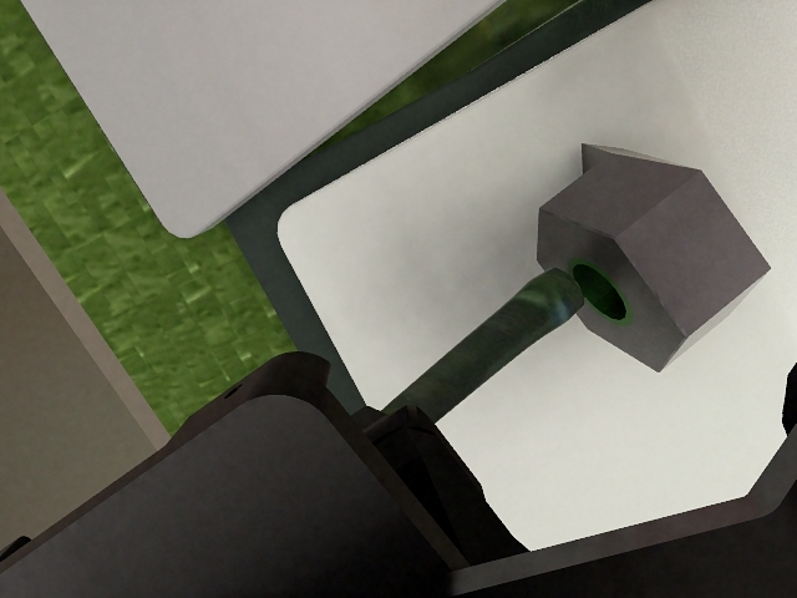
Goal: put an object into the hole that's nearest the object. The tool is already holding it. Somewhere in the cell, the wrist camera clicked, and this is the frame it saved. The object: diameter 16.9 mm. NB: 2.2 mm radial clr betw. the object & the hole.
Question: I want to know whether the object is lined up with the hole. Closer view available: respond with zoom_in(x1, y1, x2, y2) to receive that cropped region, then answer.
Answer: zoom_in(390, 180, 630, 420)
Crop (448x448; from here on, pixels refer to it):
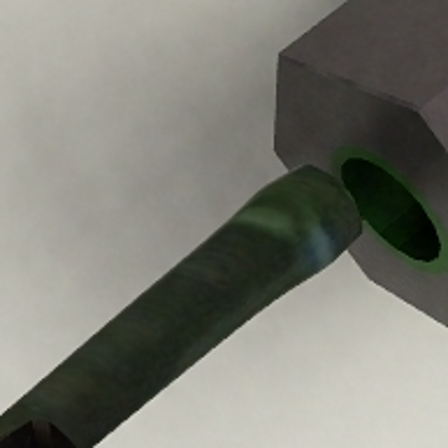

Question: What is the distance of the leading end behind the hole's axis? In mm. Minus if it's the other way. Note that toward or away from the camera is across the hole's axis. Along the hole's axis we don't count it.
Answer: 2.3

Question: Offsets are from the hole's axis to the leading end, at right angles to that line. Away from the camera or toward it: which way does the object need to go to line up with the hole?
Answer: toward

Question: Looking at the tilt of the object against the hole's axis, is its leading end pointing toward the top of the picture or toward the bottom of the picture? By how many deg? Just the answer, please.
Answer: Up, 1 deg

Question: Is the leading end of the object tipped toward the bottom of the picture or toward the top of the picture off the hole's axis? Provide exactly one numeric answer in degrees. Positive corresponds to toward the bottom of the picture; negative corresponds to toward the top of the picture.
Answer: -1

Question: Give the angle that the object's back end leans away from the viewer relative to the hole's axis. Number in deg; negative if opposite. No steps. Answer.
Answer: 0
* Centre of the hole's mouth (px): (388, 210)
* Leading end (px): (337, 192)
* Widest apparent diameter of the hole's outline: 133 px
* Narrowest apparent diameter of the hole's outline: 52 px
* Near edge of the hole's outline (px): (412, 193)
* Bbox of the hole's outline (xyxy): [341, 158, 440, 262]
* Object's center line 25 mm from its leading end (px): (224, 283)
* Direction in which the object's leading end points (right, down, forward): [0.79, -0.61, 0.09]
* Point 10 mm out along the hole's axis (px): (342, 246)
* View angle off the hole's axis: 68 deg
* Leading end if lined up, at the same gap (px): (371, 223)
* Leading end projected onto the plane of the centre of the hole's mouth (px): (353, 179)
